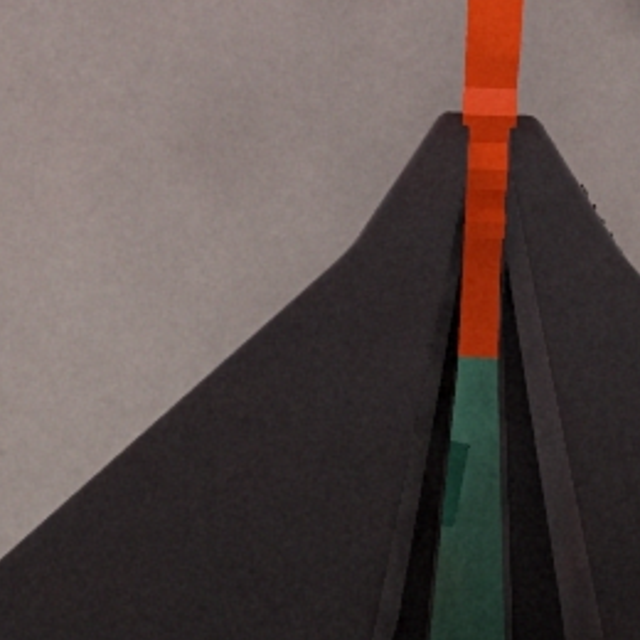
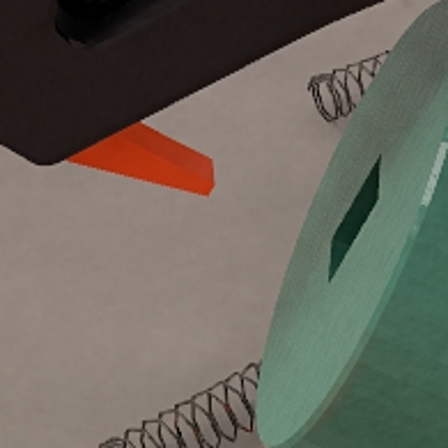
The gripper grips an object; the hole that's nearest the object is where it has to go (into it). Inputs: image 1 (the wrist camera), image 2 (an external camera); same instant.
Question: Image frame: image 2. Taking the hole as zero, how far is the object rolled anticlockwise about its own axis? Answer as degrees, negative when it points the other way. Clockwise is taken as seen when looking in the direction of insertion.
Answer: 8

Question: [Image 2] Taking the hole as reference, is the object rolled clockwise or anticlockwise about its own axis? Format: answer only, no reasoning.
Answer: anticlockwise

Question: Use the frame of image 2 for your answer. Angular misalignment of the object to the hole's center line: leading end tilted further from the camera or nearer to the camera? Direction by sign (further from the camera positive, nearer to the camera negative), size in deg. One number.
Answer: 8

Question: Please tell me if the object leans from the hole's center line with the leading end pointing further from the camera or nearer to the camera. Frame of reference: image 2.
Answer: further

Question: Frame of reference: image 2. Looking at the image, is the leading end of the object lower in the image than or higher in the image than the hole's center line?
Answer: lower

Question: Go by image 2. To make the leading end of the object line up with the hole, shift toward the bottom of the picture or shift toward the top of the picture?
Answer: up

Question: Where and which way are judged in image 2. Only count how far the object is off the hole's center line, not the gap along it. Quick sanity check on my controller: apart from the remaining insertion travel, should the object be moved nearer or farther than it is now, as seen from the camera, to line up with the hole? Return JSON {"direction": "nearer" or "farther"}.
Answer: {"direction": "nearer"}

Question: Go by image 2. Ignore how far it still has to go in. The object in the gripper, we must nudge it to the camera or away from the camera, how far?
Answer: To the camera, 5.0 mm.

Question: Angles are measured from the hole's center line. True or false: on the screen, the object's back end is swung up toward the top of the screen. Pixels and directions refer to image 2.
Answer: True
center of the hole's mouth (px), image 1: (426, 476)
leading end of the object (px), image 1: (476, 350)
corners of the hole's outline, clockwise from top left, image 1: (401, 428), (469, 444), (453, 528), (378, 510)
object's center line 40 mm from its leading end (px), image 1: (493, 47)
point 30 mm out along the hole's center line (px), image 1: (461, 249)
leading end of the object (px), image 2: (209, 179)
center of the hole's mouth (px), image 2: (354, 219)
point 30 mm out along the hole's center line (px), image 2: (78, 103)
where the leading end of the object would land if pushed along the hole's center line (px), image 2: (337, 233)
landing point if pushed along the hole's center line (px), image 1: (459, 452)

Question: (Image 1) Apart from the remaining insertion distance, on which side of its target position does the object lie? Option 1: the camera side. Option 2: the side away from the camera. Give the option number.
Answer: 2
